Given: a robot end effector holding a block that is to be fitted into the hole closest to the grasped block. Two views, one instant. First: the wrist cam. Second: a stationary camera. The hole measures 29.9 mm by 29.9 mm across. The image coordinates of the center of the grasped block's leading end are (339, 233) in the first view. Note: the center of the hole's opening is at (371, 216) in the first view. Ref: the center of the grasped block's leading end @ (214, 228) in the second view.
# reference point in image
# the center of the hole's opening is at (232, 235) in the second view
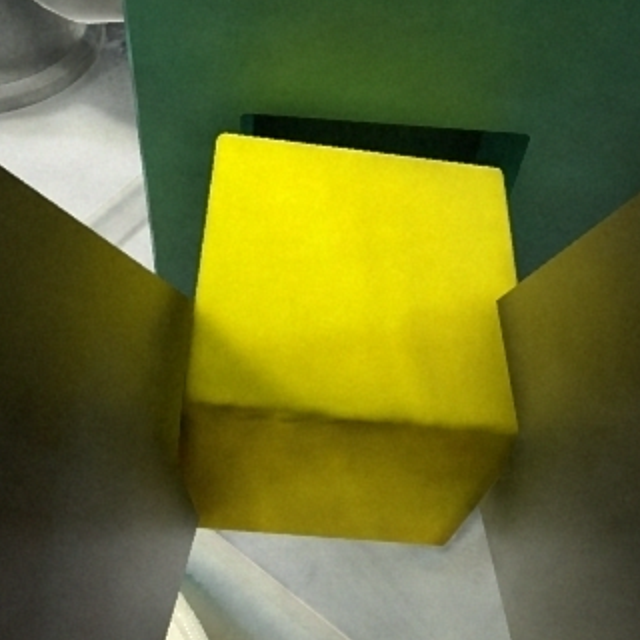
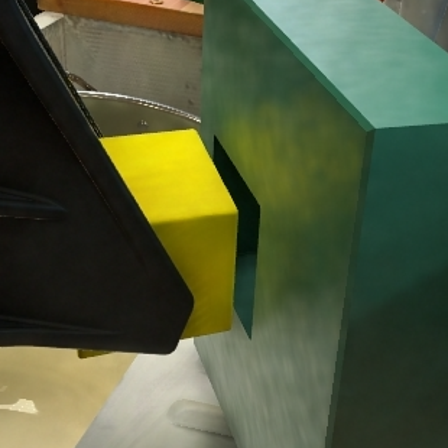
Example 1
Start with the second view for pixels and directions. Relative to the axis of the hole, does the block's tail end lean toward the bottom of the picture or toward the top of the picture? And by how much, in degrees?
down, 2°

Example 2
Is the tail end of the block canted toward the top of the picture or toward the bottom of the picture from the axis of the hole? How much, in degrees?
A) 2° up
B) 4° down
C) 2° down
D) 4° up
C

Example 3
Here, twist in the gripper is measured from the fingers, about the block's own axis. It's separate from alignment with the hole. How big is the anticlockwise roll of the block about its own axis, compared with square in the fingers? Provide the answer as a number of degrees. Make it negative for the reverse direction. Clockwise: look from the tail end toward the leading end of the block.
-10

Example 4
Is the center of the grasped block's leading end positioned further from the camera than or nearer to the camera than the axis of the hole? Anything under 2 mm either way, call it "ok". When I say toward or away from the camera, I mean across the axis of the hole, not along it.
further

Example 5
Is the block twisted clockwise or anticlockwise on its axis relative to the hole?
clockwise

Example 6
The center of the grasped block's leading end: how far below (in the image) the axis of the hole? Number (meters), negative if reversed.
-0.0018

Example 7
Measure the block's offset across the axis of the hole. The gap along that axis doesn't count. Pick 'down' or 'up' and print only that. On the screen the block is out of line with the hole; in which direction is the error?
up
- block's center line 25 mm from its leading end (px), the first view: (335, 443)
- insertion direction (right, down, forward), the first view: [0.02, -0.76, 0.65]
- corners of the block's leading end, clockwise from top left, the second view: (195, 127), (239, 210), (232, 331), (193, 243)
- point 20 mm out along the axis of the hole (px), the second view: (128, 247)
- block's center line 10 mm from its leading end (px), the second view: (163, 235)
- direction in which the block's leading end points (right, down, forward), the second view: [0.91, -0.14, 0.40]
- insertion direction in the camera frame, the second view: [0.91, -0.11, 0.41]
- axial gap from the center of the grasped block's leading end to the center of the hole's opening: 0.0026 m
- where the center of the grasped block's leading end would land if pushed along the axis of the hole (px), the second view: (226, 227)
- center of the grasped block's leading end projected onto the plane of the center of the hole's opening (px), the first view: (339, 215)

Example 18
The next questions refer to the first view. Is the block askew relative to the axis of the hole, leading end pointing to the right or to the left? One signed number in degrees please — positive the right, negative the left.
0
